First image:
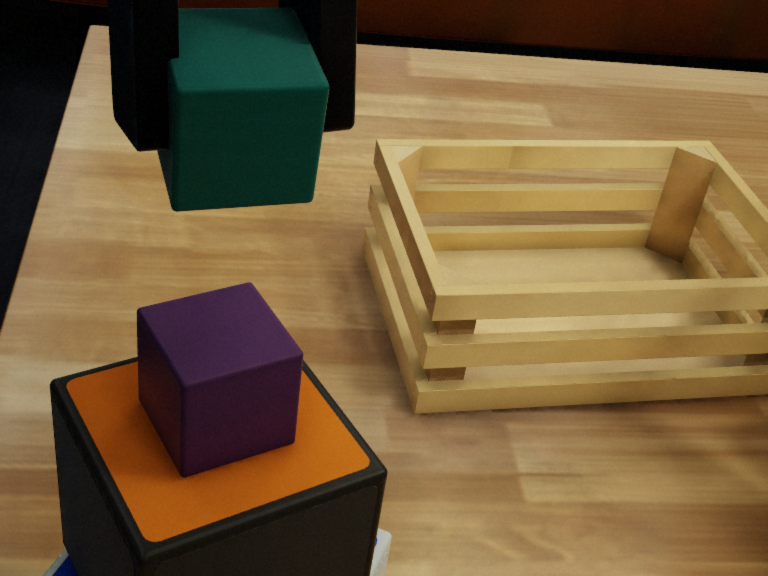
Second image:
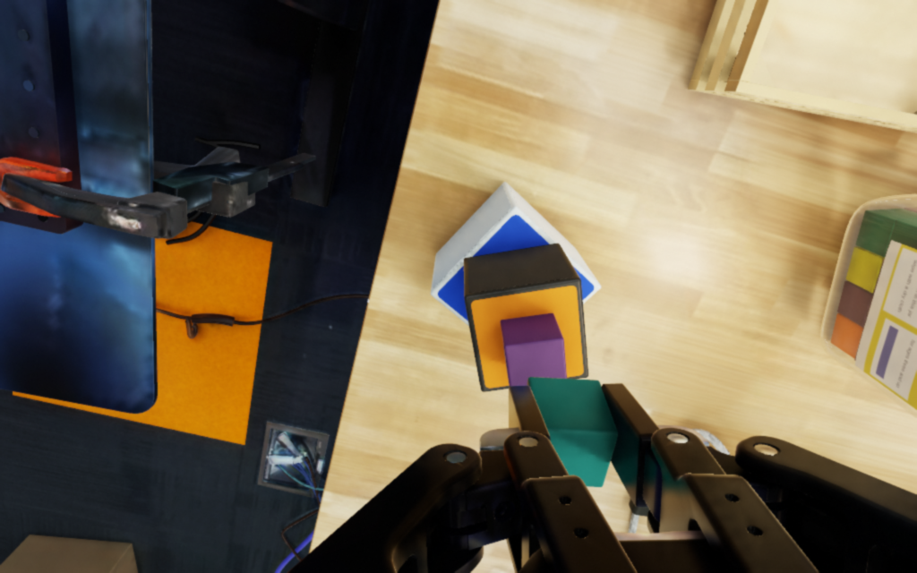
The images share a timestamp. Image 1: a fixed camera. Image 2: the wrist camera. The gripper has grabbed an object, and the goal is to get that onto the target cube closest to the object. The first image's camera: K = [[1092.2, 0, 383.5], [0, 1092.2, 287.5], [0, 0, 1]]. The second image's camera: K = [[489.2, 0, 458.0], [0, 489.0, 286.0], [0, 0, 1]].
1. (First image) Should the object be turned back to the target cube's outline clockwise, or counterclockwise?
counterclockwise

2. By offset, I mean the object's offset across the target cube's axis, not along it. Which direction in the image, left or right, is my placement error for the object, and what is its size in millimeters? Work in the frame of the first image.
Right, 0.8 mm

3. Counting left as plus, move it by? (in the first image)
0.8 mm

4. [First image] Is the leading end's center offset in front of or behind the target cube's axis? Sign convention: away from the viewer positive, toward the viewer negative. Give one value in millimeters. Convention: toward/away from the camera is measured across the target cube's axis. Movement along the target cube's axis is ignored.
6.4

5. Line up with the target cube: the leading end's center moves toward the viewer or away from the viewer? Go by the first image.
toward

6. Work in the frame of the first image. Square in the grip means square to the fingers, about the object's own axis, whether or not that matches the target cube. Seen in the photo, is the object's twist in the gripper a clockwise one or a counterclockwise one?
It's a clockwise twist.

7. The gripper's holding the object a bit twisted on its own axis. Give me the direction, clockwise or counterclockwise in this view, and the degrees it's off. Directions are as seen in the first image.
Clockwise, 5°

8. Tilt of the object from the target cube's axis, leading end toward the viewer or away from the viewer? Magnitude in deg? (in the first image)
away, 6°

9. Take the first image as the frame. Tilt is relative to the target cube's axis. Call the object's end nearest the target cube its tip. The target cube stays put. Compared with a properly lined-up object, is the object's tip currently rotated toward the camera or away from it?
The tip is rotated 6° away from the camera.

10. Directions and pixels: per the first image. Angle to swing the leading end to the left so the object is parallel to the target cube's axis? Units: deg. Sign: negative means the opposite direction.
-2

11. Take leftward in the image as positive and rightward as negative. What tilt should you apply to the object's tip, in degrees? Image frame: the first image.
-2°

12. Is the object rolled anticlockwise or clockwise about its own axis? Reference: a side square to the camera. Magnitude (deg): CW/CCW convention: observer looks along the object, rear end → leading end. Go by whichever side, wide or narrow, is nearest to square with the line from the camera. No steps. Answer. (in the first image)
anticlockwise, 14°

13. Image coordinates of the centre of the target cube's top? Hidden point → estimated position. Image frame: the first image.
(219, 329)

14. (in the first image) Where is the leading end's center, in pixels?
(230, 165)

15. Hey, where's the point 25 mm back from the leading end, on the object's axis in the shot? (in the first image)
(239, 45)

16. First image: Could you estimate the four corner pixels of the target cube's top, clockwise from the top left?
(134, 306), (251, 278), (306, 352), (182, 386)

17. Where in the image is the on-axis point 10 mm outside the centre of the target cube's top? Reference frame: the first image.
(220, 288)

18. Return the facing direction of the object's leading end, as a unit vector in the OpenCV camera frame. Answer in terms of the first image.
[-0.16, 0.72, 0.67]

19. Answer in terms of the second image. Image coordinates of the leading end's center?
(558, 404)

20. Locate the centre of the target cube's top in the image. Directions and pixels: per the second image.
(536, 367)

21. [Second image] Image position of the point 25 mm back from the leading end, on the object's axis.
(571, 459)

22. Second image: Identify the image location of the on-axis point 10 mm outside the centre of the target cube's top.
(540, 381)

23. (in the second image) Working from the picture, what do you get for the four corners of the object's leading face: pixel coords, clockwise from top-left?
(527, 375), (599, 379), (586, 431), (519, 428)

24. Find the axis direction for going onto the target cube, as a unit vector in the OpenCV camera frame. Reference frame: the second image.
[0.00, -0.39, 0.92]

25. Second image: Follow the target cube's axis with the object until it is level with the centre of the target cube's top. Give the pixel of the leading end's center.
(543, 356)

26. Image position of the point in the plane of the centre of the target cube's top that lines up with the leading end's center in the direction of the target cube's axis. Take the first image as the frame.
(224, 309)

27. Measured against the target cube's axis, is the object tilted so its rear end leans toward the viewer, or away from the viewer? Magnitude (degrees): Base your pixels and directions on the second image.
away, 6°
